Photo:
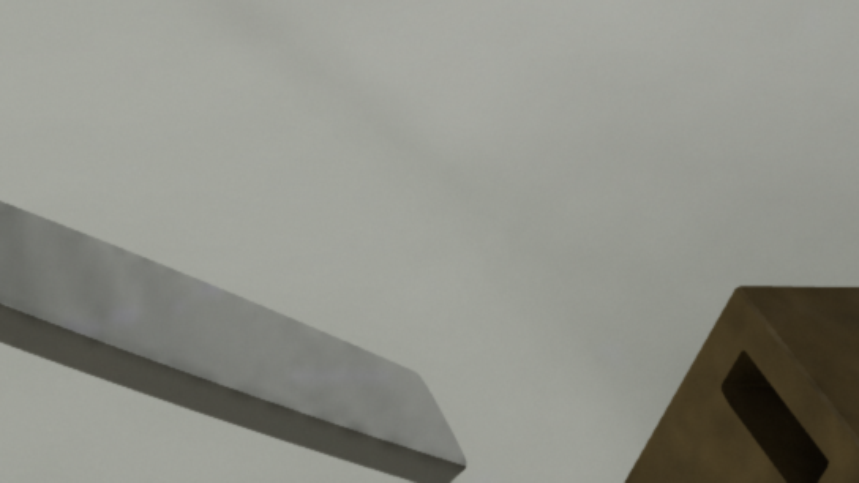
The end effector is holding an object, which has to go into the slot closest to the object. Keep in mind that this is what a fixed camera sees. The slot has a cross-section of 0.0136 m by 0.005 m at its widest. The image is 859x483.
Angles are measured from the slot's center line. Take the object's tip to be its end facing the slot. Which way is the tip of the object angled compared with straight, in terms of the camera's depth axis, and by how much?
Away from the camera, 16.6°
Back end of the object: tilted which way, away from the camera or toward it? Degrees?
Toward the camera, 16.6°
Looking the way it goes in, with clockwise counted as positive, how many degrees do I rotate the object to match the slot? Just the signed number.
-3.8
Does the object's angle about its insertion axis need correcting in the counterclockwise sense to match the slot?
Yes.
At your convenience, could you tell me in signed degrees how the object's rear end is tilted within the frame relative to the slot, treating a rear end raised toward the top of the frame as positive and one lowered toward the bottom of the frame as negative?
+13.8°
